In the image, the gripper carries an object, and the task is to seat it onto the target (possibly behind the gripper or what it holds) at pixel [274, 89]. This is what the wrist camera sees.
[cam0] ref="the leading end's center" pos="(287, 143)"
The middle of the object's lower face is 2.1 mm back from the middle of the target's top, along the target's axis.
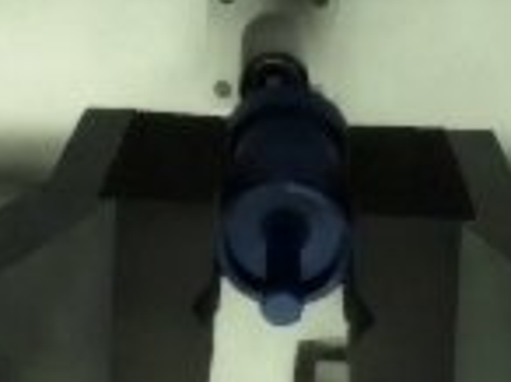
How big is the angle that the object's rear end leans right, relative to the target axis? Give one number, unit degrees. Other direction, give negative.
-4.2
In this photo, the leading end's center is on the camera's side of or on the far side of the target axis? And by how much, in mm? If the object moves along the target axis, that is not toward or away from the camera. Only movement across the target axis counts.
5.1 mm to the far side
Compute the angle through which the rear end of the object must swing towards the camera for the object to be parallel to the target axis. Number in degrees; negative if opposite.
+9.1
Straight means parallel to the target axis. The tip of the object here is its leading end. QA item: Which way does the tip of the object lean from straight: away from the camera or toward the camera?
The tip leans 9.1° toward the camera.
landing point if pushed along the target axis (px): (286, 134)
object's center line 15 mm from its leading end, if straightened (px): (293, 219)
